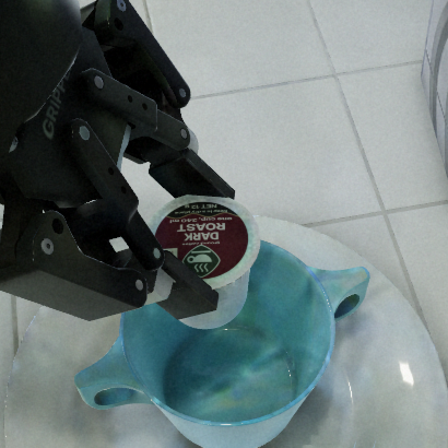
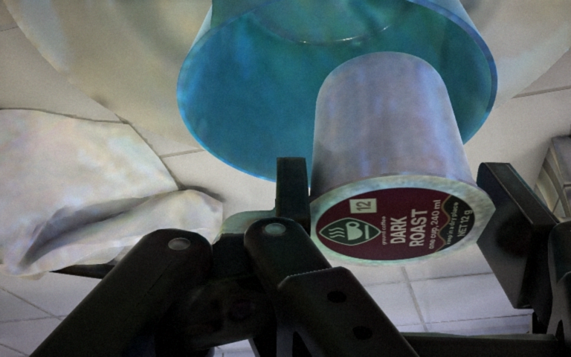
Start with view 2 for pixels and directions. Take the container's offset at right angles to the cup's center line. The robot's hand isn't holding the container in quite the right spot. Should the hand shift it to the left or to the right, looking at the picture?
It should shift it to the left.
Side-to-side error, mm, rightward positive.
13.9 mm
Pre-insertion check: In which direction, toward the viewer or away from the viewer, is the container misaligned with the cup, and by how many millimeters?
Toward the viewer, 9.1 mm
